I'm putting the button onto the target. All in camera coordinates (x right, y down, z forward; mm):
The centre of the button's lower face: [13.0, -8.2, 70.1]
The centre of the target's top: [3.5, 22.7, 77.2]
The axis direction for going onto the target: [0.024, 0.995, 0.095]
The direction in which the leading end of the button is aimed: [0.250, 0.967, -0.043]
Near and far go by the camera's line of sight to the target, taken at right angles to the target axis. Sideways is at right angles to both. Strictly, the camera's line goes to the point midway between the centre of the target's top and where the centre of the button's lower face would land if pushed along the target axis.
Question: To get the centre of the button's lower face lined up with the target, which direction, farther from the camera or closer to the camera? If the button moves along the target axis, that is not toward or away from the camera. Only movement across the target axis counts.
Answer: farther
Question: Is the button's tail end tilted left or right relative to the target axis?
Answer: left
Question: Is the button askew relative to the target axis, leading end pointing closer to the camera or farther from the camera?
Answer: closer
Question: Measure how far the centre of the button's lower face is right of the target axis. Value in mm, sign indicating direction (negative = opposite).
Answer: +11
